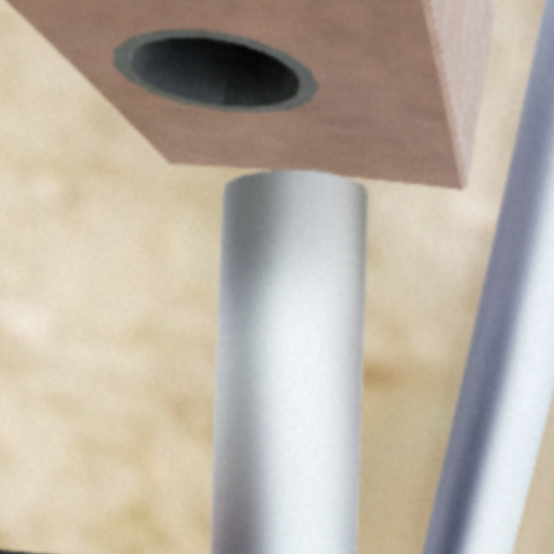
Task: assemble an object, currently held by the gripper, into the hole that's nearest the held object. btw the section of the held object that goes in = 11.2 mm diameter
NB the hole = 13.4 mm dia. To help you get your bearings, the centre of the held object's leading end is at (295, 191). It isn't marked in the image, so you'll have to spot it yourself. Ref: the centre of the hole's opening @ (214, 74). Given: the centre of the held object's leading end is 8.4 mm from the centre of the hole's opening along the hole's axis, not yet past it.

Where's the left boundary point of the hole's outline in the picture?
(128, 61)
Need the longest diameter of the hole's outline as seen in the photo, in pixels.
173
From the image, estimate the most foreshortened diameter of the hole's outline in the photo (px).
64
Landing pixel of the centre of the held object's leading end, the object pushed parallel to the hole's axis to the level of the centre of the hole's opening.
(313, 97)
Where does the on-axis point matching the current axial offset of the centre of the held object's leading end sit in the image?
(194, 169)
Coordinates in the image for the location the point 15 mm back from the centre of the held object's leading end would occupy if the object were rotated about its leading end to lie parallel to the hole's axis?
(262, 372)
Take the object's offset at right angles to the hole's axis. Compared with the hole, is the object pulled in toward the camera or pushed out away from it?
Pushed out
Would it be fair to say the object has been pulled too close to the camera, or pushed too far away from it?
pushed
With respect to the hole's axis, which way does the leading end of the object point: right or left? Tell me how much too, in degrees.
7.7° left
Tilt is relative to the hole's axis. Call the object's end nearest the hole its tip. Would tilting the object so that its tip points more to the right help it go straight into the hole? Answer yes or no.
yes
